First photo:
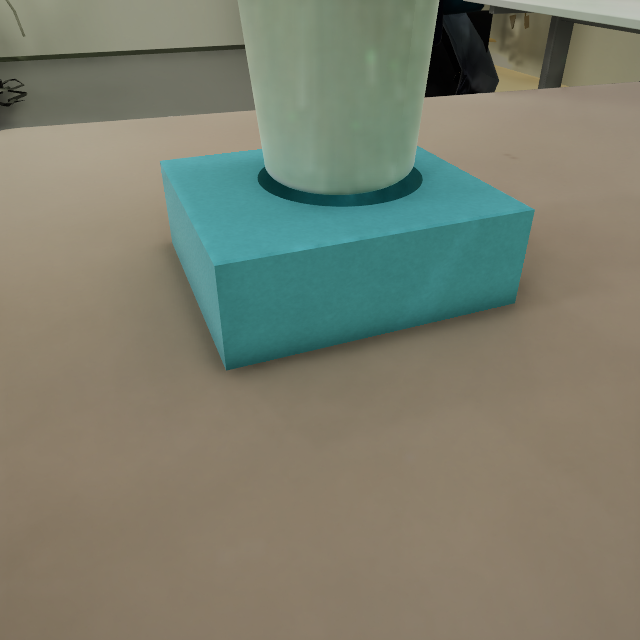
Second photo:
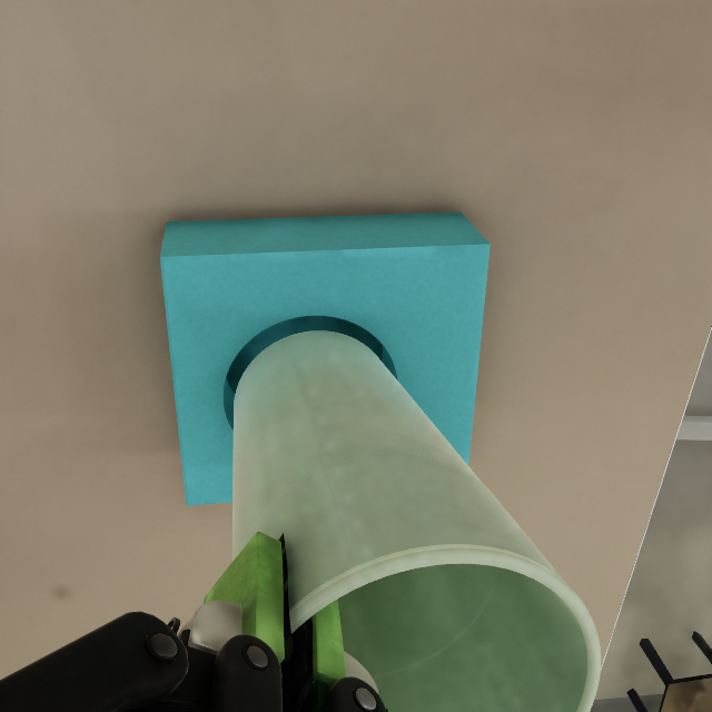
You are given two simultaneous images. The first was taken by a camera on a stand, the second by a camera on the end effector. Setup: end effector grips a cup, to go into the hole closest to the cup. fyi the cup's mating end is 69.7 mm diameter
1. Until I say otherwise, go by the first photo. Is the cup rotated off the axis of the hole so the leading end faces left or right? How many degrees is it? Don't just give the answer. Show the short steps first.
Leading end at (339, 164)
50 mm back along its center line: (338, 41)
If it were straight, that would be at (341, 39)
The difference has a component of 2.9 px left
At about 2.57 px/mm, that's 2.9 / 2.57 = 1.1 mm
Its tail end leans asin(1.1 / 50) = 1° that way, so its leading end points right
Answer: right, 1°

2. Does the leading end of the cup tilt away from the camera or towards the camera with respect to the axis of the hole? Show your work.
If it were straight, the cup would be seen about 72° from end-on
It's seen about 67° from end-on
Its tail end leans 72 - 67 = 5° towards the camera, so its leading end points away from the camera
Answer: away

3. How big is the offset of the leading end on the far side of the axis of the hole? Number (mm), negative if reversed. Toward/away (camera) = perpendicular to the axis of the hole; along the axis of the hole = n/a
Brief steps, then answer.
The first photo: leading end at (339, 164), hole at (339, 175)
The second photo: leading end at (313, 402), hole at (312, 395)
Let g be the gap along the axis, d the offset away from the first photo's camera, and s the offset to the right in the first photo
s ≈ -0.3 mm
In the first photo it looks 4.5 mm out along the axis: 0.95 g + 0.33 d = 4.5
In the second photo it looks -0.1 mm across the axis (right is positive): -0.55 d - 0.84 s = -0.1
Solving: g = 4.5 mm, d = 0.6 mm
Answer: 0.6
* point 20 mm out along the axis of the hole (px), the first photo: (340, 129)
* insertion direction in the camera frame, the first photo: [0.00, 0.84, 0.55]
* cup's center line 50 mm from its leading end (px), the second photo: (336, 465)
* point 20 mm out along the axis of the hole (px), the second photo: (317, 421)
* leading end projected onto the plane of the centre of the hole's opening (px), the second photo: (312, 396)
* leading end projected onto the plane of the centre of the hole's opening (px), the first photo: (339, 174)

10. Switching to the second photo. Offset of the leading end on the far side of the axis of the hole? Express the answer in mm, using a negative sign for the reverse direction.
0.7
